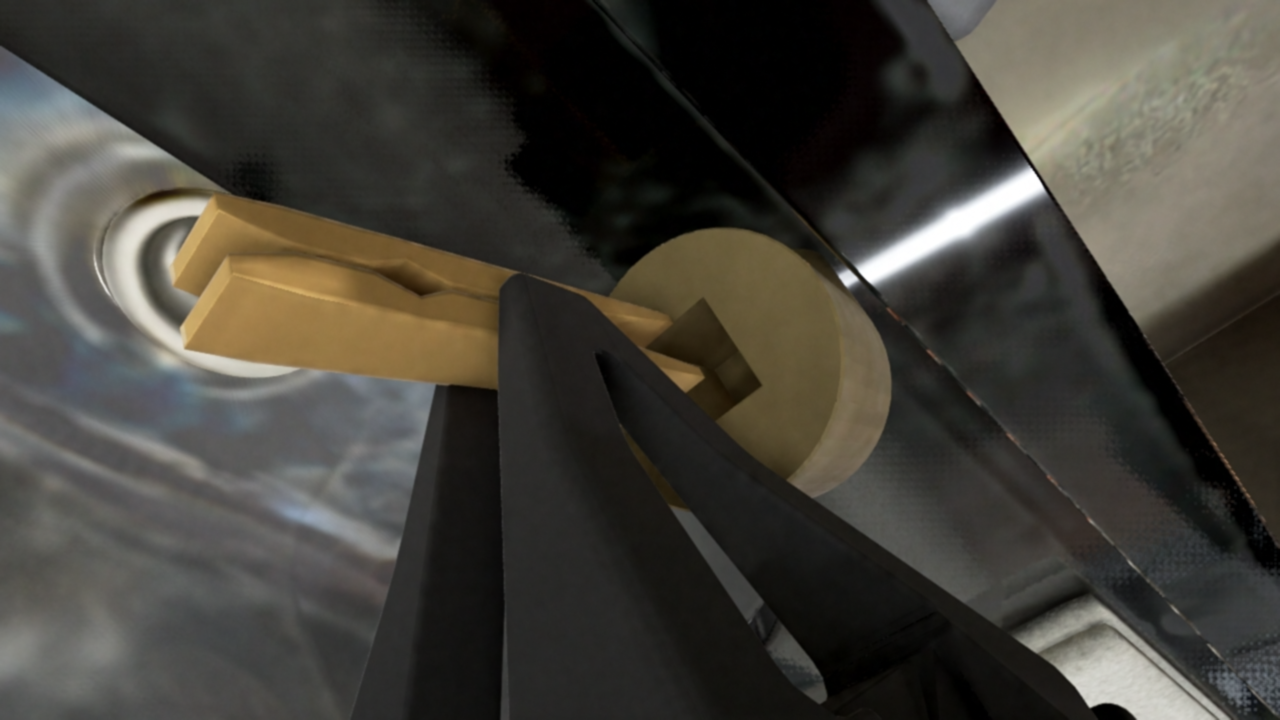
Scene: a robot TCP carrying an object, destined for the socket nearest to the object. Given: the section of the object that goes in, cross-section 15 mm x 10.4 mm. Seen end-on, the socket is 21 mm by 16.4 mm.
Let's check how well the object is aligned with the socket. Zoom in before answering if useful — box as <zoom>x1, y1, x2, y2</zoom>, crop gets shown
<zoom>570, 250, 820, 500</zoom>
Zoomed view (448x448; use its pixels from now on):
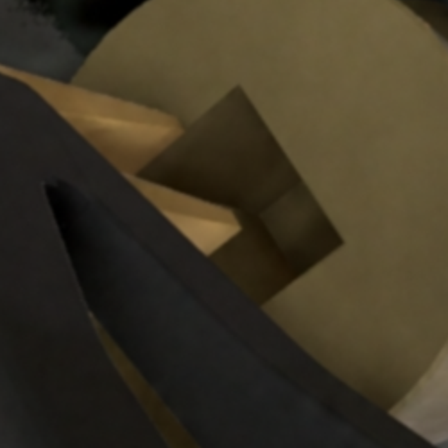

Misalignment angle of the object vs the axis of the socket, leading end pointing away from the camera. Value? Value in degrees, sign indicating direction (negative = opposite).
-2

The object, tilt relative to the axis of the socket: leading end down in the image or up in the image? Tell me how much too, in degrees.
Up, 2°

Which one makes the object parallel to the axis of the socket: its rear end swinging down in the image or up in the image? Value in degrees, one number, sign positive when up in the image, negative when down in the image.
2

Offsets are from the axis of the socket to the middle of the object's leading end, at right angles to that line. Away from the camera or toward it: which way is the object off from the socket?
away

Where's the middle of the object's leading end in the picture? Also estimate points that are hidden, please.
[172, 199]

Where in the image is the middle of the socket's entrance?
[230, 208]

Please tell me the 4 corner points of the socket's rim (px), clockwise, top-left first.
[128, 178], [238, 83], [345, 243], [220, 336]

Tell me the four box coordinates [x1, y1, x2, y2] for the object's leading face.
[108, 115, 241, 285]

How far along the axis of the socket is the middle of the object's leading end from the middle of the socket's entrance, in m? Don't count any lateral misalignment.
0.0013 m

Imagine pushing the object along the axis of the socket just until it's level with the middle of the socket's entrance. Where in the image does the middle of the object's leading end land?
[178, 201]

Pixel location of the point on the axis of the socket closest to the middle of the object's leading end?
[224, 206]
